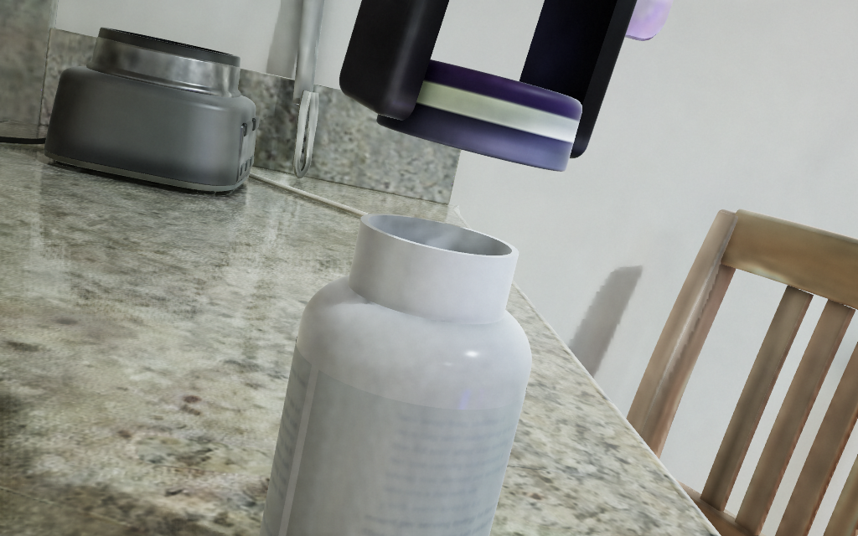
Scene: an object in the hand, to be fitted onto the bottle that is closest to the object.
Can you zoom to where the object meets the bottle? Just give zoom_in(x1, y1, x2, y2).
zoom_in(230, 20, 610, 400)
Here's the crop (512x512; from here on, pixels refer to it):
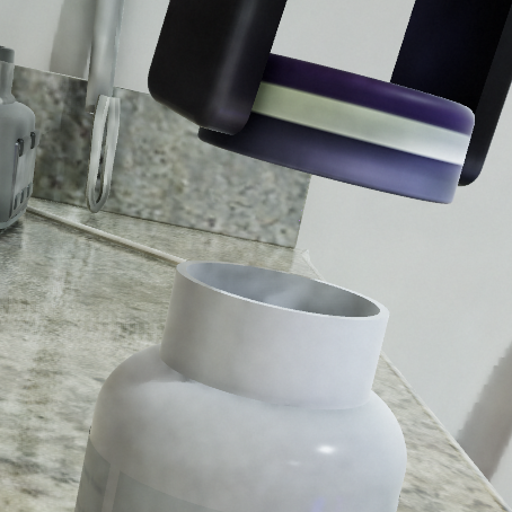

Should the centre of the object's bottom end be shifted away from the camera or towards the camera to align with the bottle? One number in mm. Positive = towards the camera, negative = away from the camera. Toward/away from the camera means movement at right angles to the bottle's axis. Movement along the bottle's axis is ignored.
0

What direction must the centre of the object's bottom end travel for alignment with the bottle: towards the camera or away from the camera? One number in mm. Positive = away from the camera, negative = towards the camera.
0

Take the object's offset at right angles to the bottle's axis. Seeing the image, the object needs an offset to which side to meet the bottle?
The left

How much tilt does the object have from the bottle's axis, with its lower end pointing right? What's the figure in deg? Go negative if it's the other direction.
-2.0

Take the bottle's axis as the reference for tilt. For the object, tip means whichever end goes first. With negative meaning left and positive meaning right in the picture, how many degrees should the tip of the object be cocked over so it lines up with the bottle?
2.0°

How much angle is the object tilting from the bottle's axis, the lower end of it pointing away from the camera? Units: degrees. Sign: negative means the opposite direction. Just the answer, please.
-1.0

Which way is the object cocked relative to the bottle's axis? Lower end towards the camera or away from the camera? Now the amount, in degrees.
1.0 degrees towards
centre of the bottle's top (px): (283, 288)
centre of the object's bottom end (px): (324, 171)
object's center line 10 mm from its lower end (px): (341, 106)
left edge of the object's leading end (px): (197, 138)
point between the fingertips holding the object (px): (313, 150)
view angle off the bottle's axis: 80.2 degrees
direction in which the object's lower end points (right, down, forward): [-0.25, 0.95, 0.19]
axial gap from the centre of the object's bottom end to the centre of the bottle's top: 19 mm
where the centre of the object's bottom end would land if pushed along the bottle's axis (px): (297, 291)
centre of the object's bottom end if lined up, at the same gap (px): (310, 167)
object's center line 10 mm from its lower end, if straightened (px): (339, 105)
